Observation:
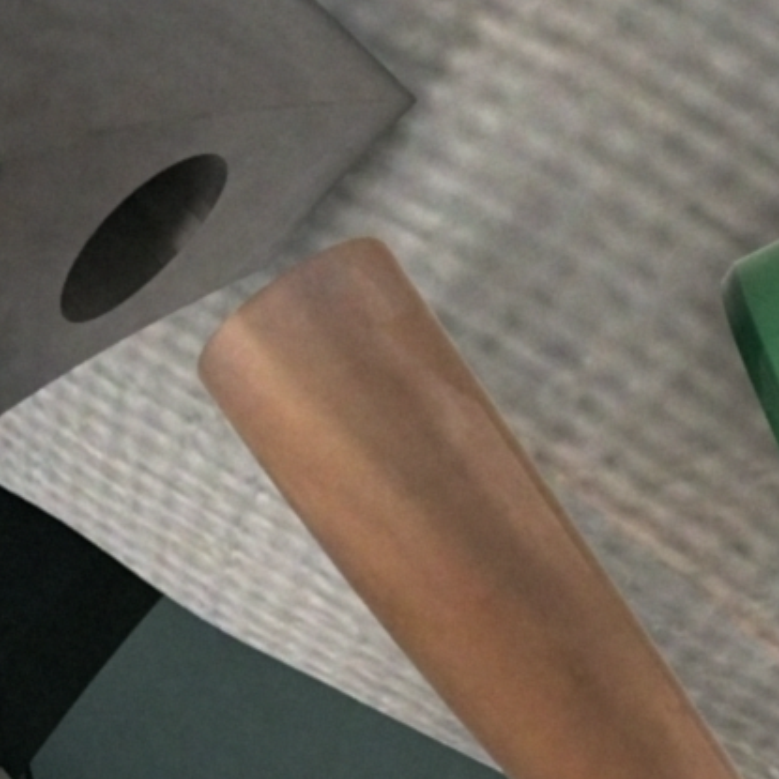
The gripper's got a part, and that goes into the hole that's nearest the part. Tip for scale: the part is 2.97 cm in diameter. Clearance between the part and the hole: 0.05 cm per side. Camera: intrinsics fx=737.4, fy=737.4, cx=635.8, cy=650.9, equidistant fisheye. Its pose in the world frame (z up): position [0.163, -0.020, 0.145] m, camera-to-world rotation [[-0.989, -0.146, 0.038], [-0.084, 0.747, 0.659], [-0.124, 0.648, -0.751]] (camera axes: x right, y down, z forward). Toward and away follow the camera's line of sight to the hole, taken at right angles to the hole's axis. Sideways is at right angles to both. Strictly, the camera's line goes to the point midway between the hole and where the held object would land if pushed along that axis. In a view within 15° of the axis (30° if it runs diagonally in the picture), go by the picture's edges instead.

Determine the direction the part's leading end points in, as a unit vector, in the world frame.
[0.60, -0.79, -0.11]
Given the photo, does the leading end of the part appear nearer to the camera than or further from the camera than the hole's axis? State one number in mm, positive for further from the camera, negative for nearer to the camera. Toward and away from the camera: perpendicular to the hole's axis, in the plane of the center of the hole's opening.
-4.9
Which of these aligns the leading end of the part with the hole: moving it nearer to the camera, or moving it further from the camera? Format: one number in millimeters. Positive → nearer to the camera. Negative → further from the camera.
-4.9
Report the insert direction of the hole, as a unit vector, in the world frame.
[0.69, -0.73, 0.00]
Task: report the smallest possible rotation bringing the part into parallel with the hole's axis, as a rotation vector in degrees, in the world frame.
[-4, -4, 6]
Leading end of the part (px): (284, 300)
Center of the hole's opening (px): (144, 239)
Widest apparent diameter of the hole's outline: 226 px
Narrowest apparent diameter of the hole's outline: 77 px
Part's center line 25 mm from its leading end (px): (389, 450)
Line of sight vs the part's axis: 77°
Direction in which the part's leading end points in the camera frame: [-0.51, -0.75, -0.42]
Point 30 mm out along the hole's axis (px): (280, 381)
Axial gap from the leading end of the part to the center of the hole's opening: 23.1 mm
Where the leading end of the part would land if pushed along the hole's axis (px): (178, 189)
